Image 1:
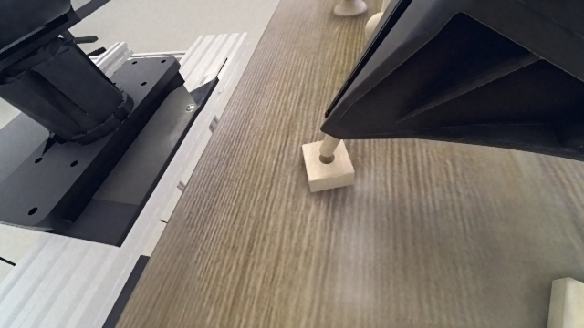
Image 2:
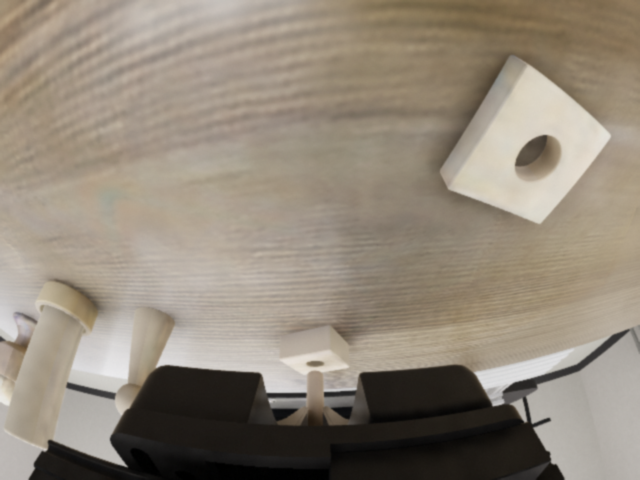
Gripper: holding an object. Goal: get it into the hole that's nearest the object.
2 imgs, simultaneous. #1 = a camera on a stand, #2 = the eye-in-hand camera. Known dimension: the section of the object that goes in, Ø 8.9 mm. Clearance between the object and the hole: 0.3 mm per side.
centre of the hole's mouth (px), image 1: (326, 157)
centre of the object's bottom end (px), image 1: (325, 151)
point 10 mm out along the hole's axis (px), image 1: (326, 147)
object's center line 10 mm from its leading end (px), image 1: (330, 142)
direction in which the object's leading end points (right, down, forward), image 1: [-0.17, 0.49, 0.86]
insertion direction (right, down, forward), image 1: [0.16, 0.57, 0.81]
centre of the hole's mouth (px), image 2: (315, 364)
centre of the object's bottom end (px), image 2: (315, 374)
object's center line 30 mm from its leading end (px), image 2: (314, 421)
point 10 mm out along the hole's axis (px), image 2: (315, 381)
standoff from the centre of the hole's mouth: 6.1 mm
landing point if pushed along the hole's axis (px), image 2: (315, 364)
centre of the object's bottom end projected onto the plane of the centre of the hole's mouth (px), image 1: (326, 157)

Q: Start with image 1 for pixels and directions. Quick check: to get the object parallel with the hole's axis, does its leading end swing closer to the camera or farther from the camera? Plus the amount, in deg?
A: closer, 5°

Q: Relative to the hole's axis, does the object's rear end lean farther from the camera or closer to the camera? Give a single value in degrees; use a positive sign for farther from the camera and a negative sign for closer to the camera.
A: -5
